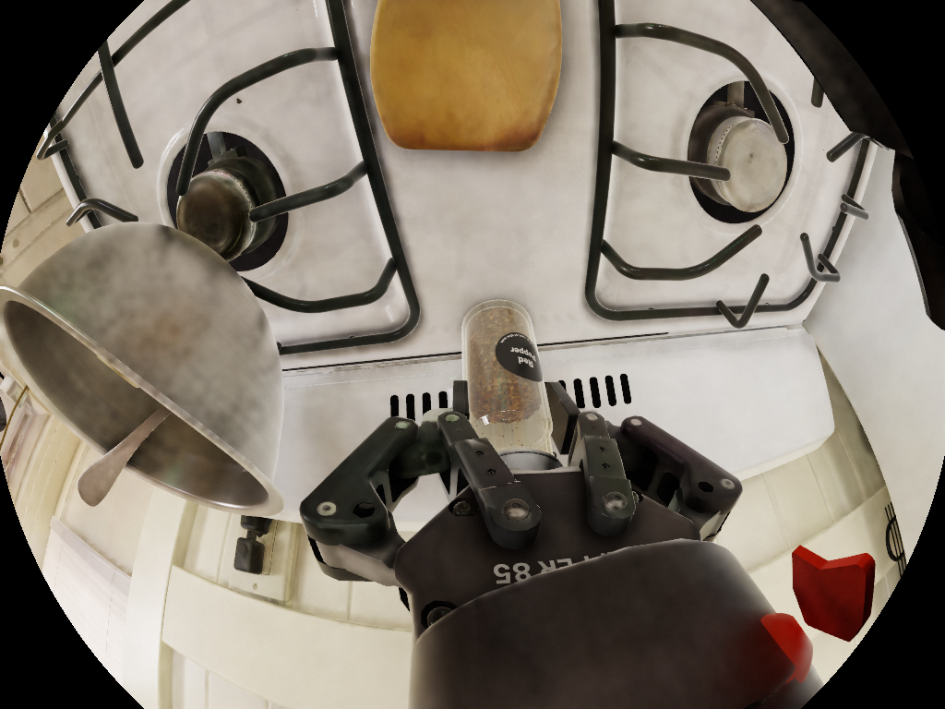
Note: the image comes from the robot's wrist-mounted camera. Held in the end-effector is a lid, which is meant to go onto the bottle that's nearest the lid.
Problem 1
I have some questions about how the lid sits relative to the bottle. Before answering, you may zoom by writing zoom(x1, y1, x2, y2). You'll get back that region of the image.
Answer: zoom(450, 390, 630, 570)
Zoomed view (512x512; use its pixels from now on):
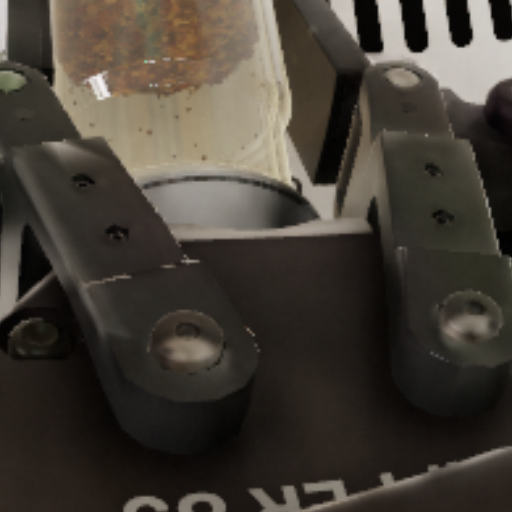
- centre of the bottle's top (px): (173, 212)
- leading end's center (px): (181, 267)
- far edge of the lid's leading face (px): (190, 346)
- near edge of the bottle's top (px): (168, 159)
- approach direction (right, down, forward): [-0.03, -0.74, 0.67]
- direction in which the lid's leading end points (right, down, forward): [-0.04, -0.48, 0.88]
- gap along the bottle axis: 9.5 mm
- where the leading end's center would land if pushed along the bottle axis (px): (176, 212)
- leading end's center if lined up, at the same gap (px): (178, 267)
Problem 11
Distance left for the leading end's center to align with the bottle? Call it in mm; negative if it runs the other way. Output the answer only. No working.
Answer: 0.5
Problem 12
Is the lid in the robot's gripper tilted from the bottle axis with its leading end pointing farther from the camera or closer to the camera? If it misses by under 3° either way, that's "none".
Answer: farther
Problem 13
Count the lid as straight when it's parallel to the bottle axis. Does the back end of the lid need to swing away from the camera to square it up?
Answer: Yes
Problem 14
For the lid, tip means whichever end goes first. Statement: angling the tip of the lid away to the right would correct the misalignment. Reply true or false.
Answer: true
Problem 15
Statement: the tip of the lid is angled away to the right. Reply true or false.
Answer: false
